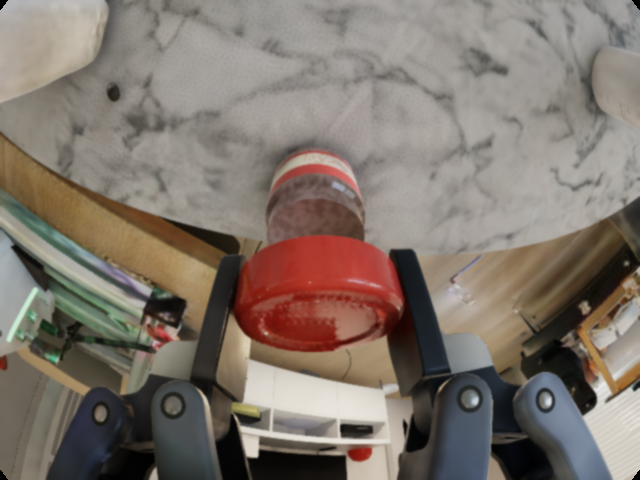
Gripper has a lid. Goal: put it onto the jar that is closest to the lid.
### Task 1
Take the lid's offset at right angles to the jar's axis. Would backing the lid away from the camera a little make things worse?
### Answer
No
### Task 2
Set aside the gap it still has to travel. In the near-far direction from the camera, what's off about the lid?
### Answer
It's too near the camera.
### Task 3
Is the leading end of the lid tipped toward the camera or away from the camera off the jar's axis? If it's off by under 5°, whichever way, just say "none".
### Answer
Toward
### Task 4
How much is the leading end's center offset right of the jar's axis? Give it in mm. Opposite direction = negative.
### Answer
0
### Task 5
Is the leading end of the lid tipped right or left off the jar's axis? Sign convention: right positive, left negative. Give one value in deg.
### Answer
-1
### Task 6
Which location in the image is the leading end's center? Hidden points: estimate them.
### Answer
[317, 286]
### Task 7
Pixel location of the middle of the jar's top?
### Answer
[315, 241]
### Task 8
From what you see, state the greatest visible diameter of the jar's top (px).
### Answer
98 px
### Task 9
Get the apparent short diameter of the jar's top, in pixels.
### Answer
76 px
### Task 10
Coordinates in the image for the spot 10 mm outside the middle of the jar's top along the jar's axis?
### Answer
[316, 257]
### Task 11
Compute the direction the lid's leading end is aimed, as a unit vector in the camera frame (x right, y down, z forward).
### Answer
[-0.04, -0.76, 0.65]
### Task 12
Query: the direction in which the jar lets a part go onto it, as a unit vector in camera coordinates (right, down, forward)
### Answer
[-0.02, -0.63, 0.77]
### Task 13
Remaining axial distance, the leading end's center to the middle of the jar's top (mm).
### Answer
35 mm
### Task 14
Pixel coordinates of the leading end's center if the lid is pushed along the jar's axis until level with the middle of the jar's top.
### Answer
[316, 216]
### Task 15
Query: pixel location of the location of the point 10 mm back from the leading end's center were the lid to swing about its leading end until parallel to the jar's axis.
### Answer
[318, 315]
